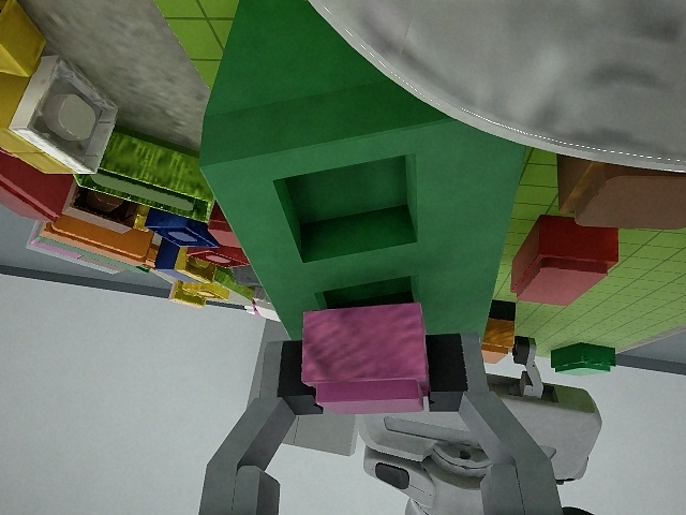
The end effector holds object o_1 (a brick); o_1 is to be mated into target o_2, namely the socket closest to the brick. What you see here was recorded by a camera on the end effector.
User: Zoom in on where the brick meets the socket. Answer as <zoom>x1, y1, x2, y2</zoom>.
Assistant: <zoom>130, 150, 470, 490</zoom>
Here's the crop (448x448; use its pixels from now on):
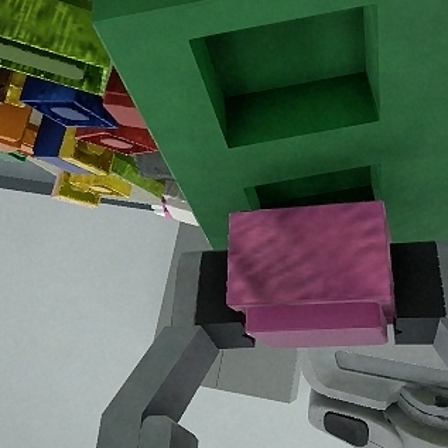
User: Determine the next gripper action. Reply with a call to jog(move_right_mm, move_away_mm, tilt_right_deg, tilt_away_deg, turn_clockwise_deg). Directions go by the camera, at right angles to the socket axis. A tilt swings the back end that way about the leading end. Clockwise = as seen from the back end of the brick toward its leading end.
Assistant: jog(1.0, 12.5, 8, -10, 5)
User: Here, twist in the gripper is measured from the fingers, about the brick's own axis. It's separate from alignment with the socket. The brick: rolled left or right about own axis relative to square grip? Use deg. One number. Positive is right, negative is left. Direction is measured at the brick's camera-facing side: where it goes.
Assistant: -5
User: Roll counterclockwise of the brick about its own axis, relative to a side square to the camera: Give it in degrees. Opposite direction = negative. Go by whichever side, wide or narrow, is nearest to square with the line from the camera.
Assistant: +9
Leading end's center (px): (317, 228)
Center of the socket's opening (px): (318, 210)
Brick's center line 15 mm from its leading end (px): (319, 296)
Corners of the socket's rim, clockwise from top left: (242, 188), (380, 163), (382, 228), (265, 249)
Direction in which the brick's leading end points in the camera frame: [-0.01, -0.90, 0.43]
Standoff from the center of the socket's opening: 11.8 mm
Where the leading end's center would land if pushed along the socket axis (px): (309, 184)
